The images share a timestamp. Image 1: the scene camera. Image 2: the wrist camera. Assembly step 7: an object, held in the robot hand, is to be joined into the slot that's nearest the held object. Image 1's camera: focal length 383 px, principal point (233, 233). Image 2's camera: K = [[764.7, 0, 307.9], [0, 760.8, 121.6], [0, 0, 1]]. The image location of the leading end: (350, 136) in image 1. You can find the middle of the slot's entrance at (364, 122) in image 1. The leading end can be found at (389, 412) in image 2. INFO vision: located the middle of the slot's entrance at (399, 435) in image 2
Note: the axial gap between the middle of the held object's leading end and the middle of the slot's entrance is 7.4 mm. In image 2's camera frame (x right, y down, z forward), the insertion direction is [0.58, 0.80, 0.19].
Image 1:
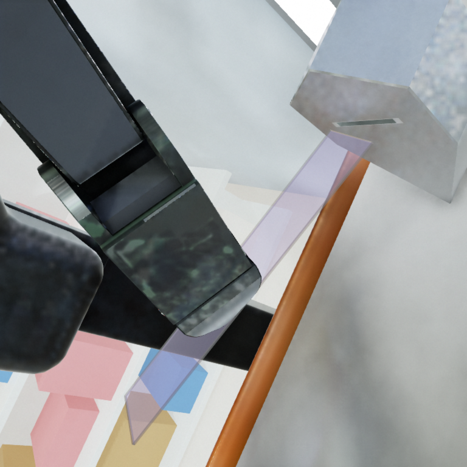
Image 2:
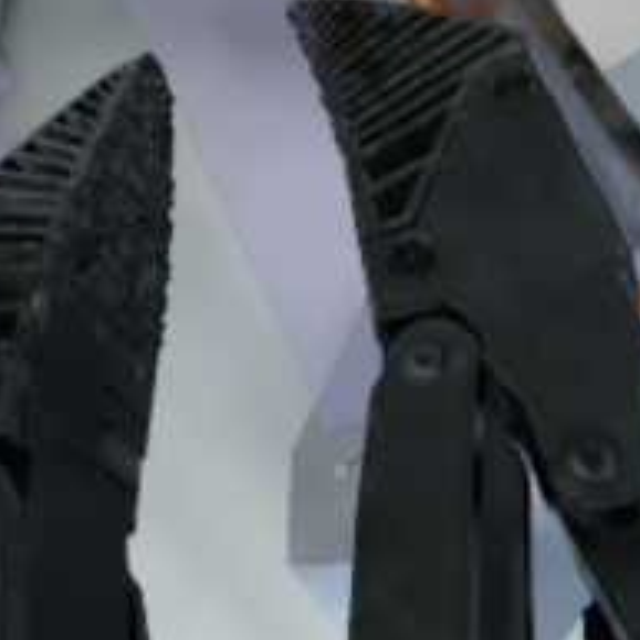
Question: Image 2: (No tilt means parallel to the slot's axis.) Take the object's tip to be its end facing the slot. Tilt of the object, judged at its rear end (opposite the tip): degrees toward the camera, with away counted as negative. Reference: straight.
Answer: 9°

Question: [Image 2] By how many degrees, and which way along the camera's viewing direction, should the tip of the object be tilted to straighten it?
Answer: 9° toward the camera

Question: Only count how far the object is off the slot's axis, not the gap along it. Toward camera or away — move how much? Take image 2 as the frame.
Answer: 3 mm away from the camera.

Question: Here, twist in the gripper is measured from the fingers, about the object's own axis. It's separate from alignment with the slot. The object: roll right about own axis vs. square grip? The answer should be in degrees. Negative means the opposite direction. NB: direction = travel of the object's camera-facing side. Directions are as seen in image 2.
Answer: 6

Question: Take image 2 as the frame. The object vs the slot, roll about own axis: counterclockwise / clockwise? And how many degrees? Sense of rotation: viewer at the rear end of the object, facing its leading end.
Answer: 1° counterclockwise

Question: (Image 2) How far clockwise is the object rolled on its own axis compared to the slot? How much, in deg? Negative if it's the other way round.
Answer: -1

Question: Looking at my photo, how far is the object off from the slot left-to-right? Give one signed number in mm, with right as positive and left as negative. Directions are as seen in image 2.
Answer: +1 mm
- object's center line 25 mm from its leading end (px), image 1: (312, 184)
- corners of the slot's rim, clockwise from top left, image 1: (336, 122), (392, 118), (396, 123), (340, 126)
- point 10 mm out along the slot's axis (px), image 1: (354, 144)
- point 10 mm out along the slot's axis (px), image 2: (374, 403)
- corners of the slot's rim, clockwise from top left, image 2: (345, 462), (453, 398), (455, 406), (345, 472)
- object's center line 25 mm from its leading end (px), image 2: (350, 322)
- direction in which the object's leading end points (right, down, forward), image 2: [0.36, 0.88, 0.31]
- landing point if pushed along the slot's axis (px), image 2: (407, 436)
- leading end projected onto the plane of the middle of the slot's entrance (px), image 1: (357, 120)
